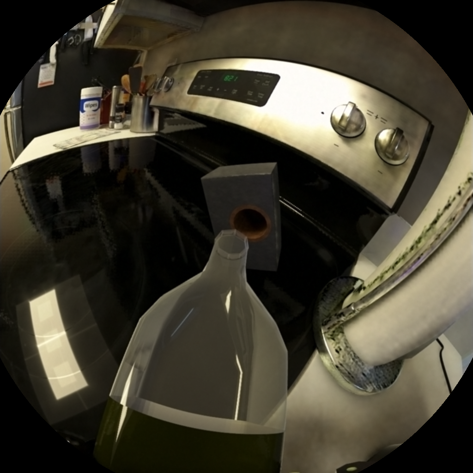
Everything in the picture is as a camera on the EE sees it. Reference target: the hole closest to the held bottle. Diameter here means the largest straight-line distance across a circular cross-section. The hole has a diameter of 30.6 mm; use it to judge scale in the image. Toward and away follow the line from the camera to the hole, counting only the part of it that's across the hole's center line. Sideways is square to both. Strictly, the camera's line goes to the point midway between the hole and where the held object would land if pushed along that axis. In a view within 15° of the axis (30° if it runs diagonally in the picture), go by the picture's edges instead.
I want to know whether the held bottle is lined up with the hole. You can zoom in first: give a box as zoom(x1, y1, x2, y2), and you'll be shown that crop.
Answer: zoom(130, 160, 310, 340)
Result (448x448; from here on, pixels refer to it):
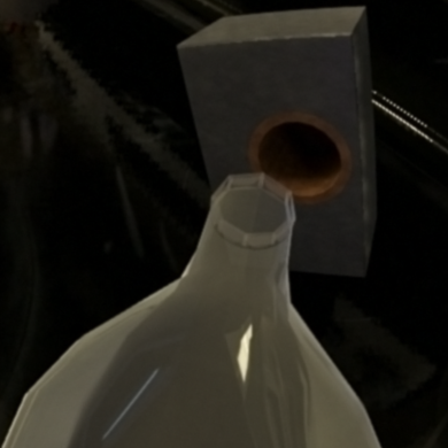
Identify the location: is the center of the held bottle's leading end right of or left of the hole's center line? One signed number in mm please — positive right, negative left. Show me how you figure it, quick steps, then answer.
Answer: Leading end at (253, 206), hole at (298, 160)
Gap along the axis ≈ 33.6 mm
Pushed straight in, it lands at (283, 151)
Its miss has a component of 17.4 px left
Scale that way ≈ 2.81 px/mm
Offset = 17.4 / 2.81 = 6.2 mm
Answer: -6.2
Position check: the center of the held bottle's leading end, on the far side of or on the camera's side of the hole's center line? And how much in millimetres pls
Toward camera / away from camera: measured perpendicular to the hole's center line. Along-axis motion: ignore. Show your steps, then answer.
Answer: Leading end at (253, 206), hole at (298, 160)
Gap along the axis ≈ 33.6 mm
Pushed straight in, it lands at (283, 151)
Its miss has a component of 0.9 px towards the camera
Scale that way ≈ 2.34 px/mm
Offset = 0.9 / 2.34 = 0.4 mm
Answer: Camera's side, 0.4 mm
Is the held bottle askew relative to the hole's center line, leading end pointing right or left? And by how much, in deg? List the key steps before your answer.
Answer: Leading end at (253, 206)
50 mm back along its center line: (222, 348)
If it were straight, that would be at (182, 336)
The difference has a component of 41.3 px right
At about 4.53 px/mm, that's 41.3 / 4.53 = 9.1 mm
Its back end leans asin(9.1 / 50) = 10° that way, so its leading end points left
Answer: Left, 10 degrees
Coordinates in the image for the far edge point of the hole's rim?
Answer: (282, 190)
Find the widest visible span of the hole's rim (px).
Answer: 85 px
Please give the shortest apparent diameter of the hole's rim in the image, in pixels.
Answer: 71 px
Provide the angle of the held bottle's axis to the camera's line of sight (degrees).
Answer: 40 degrees
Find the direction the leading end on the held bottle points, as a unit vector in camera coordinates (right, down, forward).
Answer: [0.12, -0.60, 0.79]
